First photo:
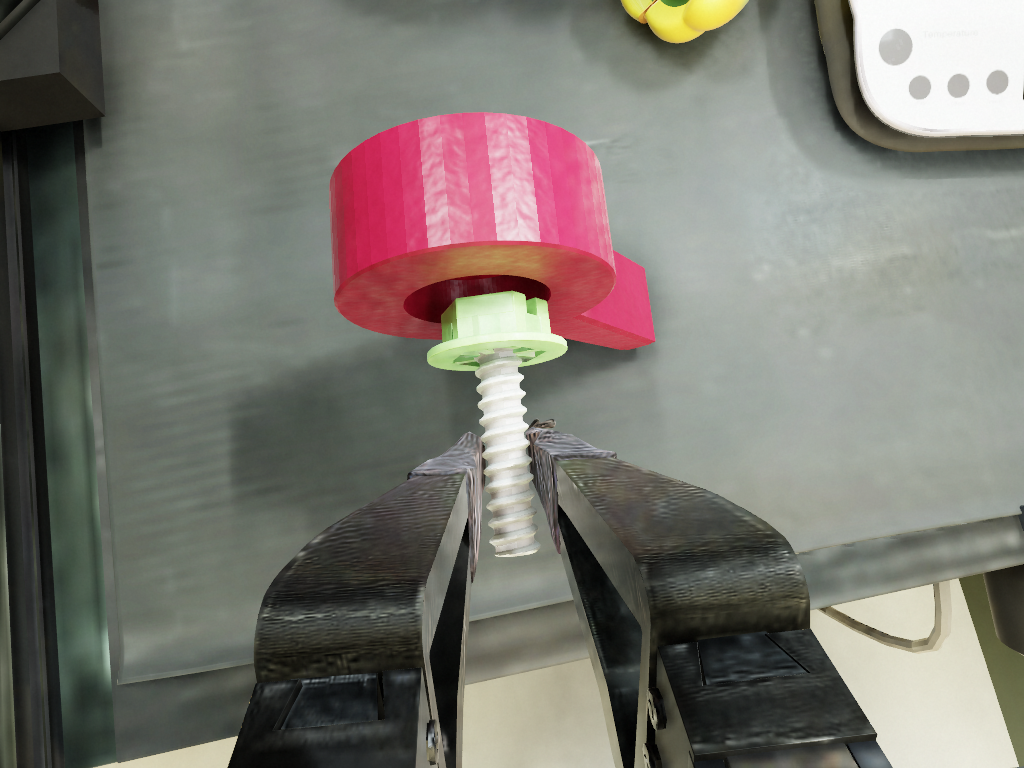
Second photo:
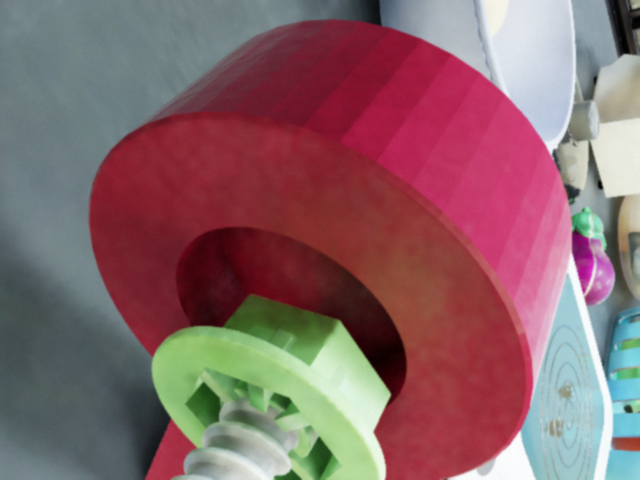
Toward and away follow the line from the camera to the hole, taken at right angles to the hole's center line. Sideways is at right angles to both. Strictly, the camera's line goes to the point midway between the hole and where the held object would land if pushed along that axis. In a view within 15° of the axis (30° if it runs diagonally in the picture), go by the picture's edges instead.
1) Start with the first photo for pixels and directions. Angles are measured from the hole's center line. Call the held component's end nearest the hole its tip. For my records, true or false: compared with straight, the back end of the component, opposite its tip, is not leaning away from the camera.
False

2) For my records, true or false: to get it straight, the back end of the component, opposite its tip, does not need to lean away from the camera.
True

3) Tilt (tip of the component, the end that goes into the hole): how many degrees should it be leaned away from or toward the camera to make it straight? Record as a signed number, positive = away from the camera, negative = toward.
2°

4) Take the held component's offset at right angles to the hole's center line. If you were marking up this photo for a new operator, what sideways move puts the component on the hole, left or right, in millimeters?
Left, 4 mm

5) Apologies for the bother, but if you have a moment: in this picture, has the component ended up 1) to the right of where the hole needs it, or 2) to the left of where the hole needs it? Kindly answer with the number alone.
1

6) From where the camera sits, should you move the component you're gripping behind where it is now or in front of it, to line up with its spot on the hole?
Behind
